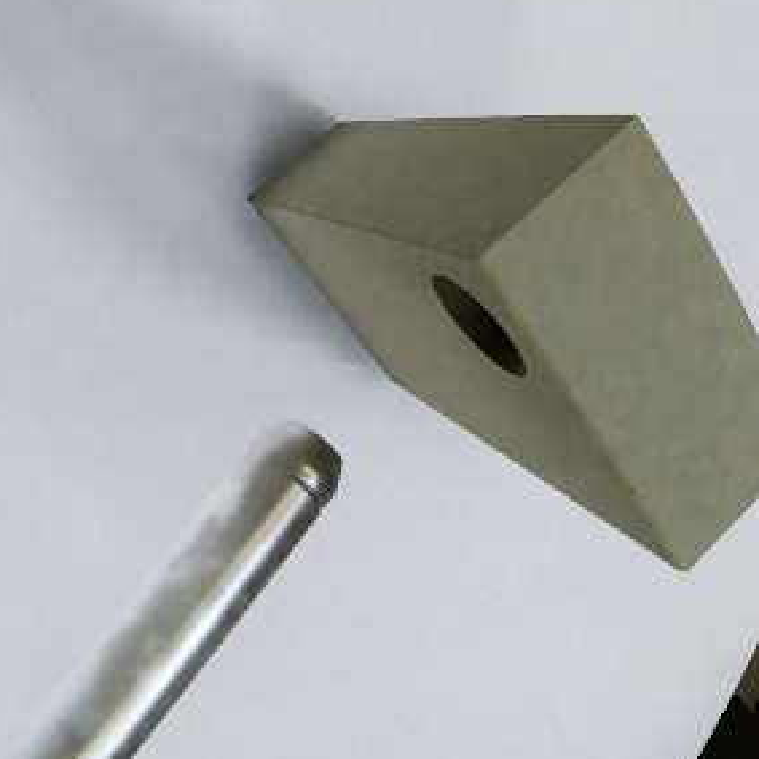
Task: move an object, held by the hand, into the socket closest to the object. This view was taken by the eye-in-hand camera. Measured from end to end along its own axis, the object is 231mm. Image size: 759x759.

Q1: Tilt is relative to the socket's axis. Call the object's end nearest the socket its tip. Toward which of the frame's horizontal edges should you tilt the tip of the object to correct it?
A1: Toward the bottom edge
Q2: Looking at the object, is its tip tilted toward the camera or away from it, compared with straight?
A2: away
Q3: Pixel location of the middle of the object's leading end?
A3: (317, 435)
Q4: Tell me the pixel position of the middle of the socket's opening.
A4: (478, 326)
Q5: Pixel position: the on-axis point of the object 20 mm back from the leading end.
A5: (211, 579)
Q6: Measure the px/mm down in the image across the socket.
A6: 8.8
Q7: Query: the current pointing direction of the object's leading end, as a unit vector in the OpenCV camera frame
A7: [0.57, -0.74, 0.36]
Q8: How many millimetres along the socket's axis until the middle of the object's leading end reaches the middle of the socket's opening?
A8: 22 mm
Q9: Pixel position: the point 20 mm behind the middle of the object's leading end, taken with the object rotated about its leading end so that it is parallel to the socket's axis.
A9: (182, 552)
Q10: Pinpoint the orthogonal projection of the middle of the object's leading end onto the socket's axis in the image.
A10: (334, 454)
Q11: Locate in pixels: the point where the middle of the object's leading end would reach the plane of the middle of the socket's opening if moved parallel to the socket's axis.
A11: (460, 308)
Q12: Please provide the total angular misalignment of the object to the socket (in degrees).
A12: 20
